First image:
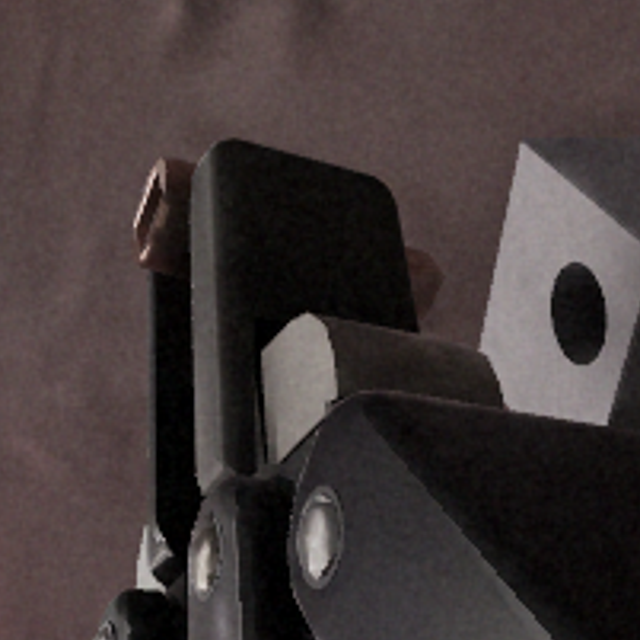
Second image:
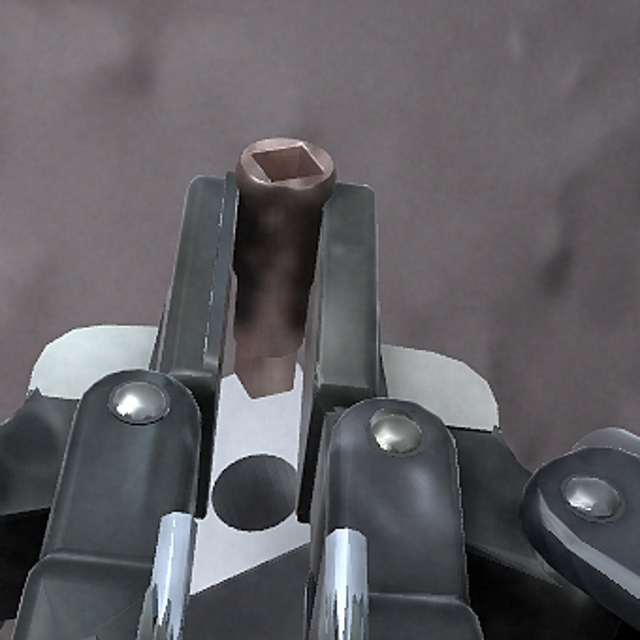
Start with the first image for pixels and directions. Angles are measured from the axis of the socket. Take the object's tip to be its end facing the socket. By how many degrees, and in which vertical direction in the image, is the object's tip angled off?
17° down
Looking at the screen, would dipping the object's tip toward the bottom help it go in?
No
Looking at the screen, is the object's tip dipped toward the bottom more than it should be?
Yes
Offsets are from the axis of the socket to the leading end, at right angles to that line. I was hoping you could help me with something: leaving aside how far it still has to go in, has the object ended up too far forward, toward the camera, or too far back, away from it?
forward
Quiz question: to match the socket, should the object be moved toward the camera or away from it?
Away from it
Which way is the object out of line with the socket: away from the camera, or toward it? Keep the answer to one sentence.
It is out of line toward the camera.
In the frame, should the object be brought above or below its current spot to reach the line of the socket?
Below
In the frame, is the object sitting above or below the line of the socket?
Above
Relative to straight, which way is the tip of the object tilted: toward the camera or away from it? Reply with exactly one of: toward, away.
away
